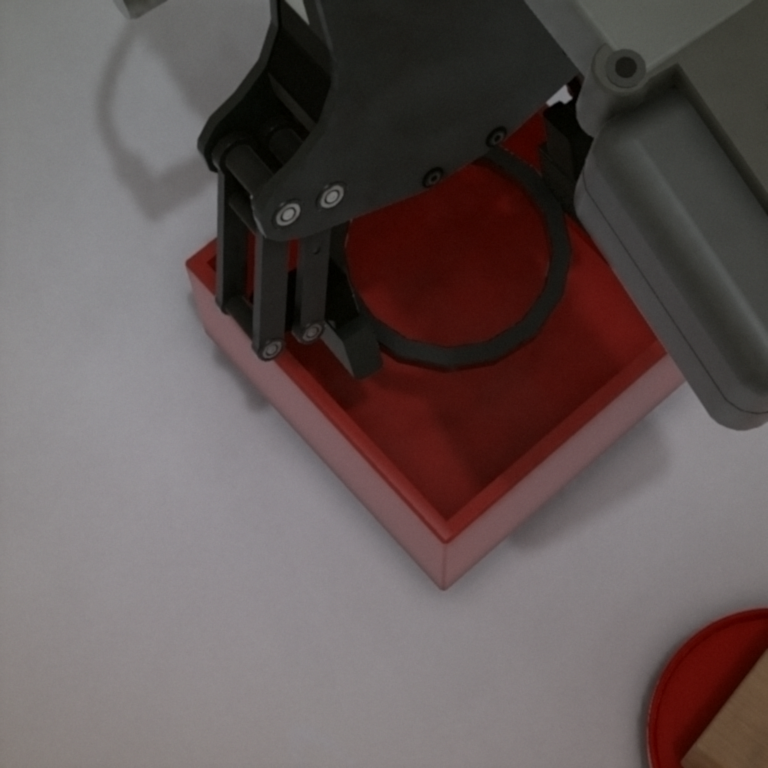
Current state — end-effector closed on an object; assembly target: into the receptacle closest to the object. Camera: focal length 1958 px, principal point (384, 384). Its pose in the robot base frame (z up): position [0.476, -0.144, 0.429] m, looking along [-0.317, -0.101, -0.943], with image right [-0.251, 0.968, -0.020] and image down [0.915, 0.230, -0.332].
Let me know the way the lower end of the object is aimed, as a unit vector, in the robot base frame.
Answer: [-0.04, -0.07, -1.00]
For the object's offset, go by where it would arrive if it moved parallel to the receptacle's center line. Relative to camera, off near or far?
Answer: Far
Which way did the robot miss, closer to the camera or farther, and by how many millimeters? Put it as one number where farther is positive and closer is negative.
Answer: +3 mm
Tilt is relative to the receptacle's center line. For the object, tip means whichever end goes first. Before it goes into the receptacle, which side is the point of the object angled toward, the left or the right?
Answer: It's angled toward the left.
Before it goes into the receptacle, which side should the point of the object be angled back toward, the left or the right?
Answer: It should be angled back toward the right.
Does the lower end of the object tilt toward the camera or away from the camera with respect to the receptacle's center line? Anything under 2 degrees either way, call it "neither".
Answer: away
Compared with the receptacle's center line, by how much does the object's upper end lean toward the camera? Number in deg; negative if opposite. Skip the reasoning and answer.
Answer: 3
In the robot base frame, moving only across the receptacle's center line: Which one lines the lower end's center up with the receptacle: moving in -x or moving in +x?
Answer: +x
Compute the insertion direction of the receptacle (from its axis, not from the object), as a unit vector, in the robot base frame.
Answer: [0.00, 0.00, -1.00]
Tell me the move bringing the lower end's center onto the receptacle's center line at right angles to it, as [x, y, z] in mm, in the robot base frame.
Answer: [2.4, 3.8, 0.0]
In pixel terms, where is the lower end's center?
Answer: (446, 255)
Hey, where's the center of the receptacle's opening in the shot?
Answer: (459, 275)
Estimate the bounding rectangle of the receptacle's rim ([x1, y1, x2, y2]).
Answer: [204, 47, 718, 523]
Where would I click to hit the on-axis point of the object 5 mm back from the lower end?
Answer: (448, 248)
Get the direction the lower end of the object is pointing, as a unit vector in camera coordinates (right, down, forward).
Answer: [-0.03, 0.28, 0.96]
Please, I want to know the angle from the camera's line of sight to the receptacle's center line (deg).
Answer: 23 degrees
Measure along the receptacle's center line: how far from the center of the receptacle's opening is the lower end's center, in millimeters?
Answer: 4 mm
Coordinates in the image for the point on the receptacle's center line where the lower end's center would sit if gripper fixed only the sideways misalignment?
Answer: (460, 268)
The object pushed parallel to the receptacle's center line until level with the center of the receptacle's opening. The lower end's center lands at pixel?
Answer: (446, 262)
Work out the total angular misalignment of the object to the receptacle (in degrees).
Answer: 5 degrees
